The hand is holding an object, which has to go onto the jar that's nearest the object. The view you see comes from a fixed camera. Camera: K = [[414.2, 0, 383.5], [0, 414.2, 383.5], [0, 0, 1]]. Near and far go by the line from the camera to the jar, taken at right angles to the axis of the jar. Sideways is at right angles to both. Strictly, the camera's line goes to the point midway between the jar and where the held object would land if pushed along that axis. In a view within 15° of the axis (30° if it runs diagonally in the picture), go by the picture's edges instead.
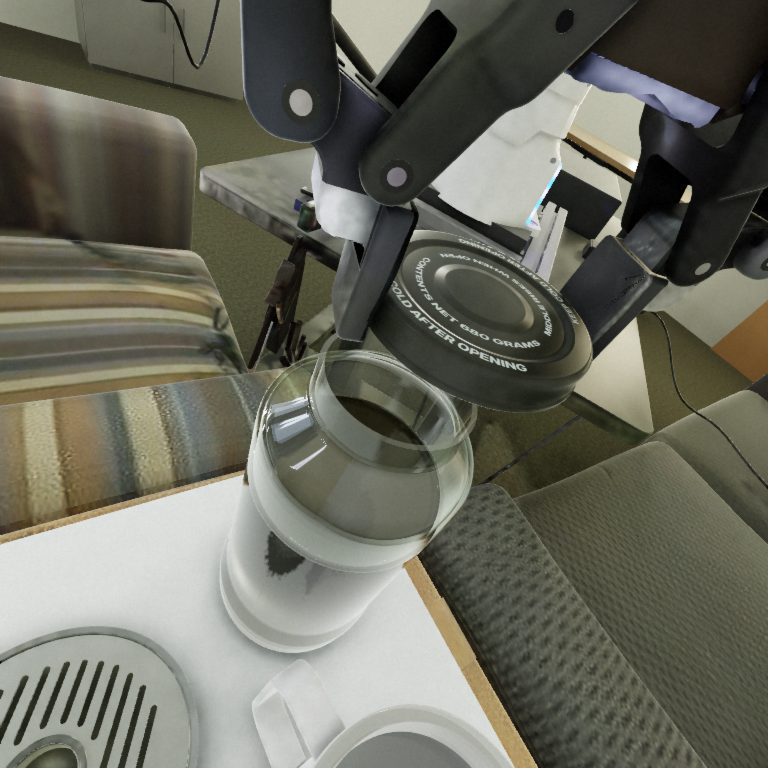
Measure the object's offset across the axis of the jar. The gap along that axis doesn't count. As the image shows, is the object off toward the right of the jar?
Yes
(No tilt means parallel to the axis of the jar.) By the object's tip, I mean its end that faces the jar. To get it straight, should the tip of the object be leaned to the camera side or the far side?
Lean it 2° to the camera side.
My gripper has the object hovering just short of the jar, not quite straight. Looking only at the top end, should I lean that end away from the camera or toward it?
Away from the camera.
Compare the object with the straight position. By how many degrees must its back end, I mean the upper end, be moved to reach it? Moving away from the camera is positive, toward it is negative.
+2°
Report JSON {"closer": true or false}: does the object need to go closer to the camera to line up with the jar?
{"closer": false}
